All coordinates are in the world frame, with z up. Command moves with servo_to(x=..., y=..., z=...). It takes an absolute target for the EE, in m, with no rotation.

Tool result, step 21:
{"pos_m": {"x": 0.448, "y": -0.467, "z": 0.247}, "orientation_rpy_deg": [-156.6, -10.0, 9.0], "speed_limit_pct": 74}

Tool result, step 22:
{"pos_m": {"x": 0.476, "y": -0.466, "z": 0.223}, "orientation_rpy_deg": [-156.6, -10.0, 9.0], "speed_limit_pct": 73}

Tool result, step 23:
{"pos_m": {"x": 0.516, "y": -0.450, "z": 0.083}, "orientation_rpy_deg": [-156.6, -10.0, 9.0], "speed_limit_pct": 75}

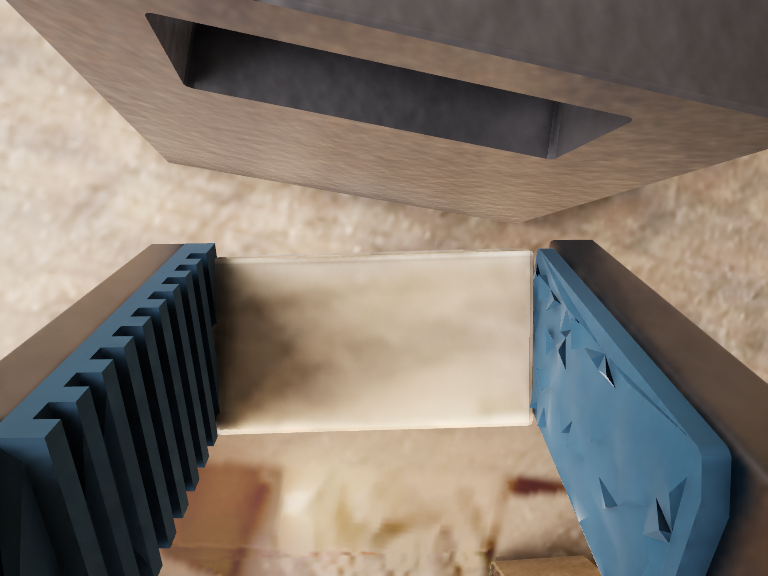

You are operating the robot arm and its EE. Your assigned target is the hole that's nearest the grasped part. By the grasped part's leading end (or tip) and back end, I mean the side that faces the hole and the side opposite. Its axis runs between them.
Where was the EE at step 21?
{"x": 0.448, "y": -0.467, "z": 0.247}
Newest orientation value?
[-156.6, -10.0, 9.0]
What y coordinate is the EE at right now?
-0.450 m
